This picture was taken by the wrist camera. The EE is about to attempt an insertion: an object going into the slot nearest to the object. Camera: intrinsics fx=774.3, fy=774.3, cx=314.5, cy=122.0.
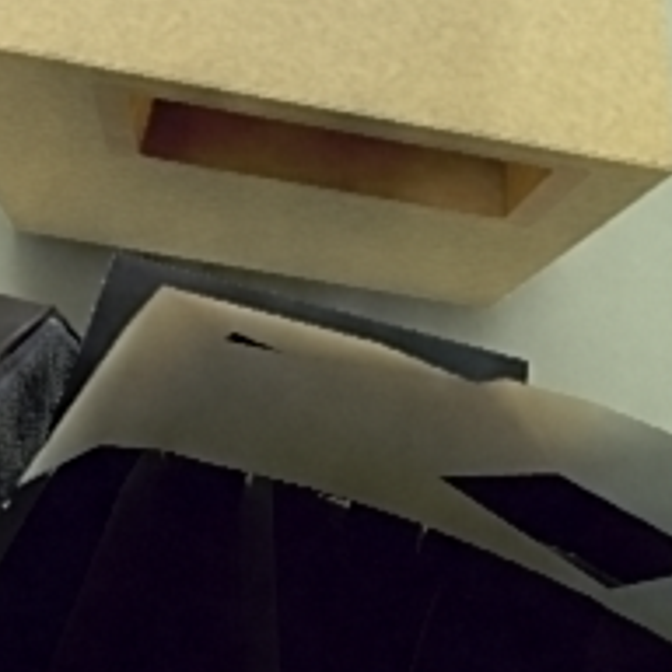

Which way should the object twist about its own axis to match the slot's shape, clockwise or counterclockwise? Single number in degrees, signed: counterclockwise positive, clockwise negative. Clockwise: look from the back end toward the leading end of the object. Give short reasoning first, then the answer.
Across its leading end, its midline runs from [115, 275] to [504, 376]
Matched to the slot, that would run from [116, 277] to [506, 375]
So it's rolled about 2° clockwise
Answer: 2
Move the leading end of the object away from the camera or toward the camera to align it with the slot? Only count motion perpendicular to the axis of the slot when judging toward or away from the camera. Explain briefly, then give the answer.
Leading end at [312, 326], slot at [334, 162]
Gap along the axis ≈ 21.1 mm
Pushed straight in, it lands at [330, 188]
Its miss has a component of 26.3 px away from the camera
Scale that way ≈ 2.83 px/mm
Offset = 26.3 / 2.83 = 9.3 mm
Answer: toward
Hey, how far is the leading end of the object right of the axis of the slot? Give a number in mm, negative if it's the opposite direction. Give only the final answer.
0.0
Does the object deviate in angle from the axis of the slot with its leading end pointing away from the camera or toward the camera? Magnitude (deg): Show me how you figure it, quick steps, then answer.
If it were straight, the object would be seen about 76° from end-on
It's seen about 72° from end-on
Its back end leans 76 - 72 = 4° toward the camera, so its leading end points away from the camera
Answer: away, 4 degrees
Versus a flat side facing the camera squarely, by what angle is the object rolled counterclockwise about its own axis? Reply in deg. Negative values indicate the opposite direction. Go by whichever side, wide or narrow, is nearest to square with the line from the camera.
-7
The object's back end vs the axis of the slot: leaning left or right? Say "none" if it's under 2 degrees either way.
left
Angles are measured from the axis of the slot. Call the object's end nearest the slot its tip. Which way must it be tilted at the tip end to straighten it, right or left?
left
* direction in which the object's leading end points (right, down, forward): [0.20, -0.82, 0.54]
